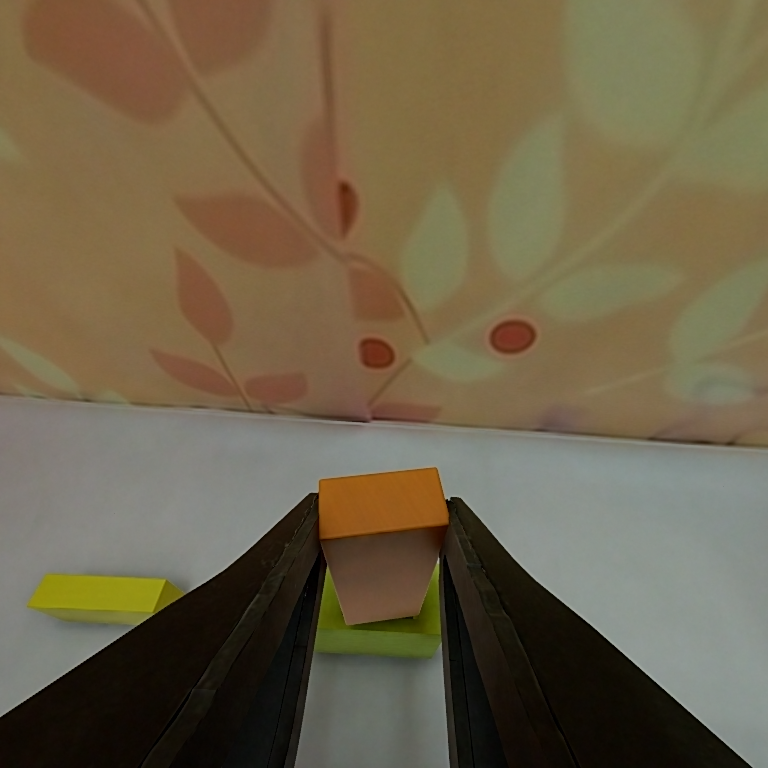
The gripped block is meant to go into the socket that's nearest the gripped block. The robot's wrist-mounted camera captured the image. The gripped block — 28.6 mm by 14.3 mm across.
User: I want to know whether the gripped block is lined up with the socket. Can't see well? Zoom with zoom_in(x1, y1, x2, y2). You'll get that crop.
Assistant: zoom_in(300, 440, 550, 690)
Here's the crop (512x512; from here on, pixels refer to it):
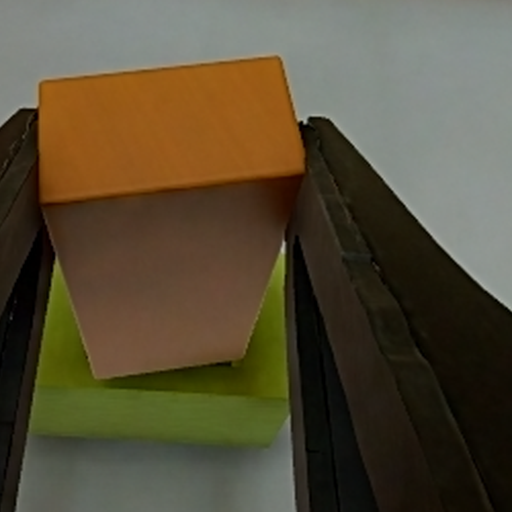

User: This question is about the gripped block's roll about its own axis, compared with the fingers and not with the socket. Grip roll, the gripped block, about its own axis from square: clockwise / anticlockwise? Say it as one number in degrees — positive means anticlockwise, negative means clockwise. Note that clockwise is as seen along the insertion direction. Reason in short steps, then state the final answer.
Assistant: Across its bottom, its midline runs from (92, 337) to (237, 318)
Square in the fingers, that would run from (92, 323) to (238, 332)
So it's rolled about 10° anticlockwise
Answer: +10

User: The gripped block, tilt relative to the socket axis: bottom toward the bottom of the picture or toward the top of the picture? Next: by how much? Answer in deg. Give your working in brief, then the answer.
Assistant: Bottom at (165, 327)
50 mm back along its center line: (166, 241)
If it were straight, that would be at (166, 235)
The difference has a component of 6.7 px toward the bottom of the picture
At about 7.05 px/mm, that's 6.7 / 7.05 = 1.0 mm
Its upper end leans asin(1.0 / 50) = 1° that way, so its bottom points toward the top of the picture
Answer: Up, 1 degree

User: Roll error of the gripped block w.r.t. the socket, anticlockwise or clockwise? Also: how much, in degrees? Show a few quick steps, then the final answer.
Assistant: Across its bottom, its midline runs from (92, 337) to (237, 318)
Matched to the socket, that would run from (92, 323) to (238, 331)
So it's rolled about 10° anticlockwise
Answer: Anticlockwise, 10 degrees

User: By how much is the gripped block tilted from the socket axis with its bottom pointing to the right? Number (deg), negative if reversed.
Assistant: 0

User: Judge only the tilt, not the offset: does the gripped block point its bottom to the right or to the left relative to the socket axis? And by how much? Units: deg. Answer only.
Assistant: 0 degrees

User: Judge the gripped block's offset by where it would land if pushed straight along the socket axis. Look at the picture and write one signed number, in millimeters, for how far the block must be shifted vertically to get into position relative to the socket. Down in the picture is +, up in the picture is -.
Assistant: -2.8 mm

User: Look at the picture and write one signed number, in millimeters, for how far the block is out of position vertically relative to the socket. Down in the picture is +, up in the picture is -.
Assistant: +2.8 mm

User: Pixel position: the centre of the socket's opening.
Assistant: (166, 315)

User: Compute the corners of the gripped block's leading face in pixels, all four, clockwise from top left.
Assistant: (90, 297), (231, 279), (244, 359), (94, 380)

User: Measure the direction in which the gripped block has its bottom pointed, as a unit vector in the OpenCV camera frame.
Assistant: [-0.01, 0.68, 0.73]

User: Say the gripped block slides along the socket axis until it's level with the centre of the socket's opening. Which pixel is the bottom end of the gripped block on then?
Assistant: (165, 331)

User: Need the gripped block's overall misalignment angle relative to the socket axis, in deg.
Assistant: 1 degree
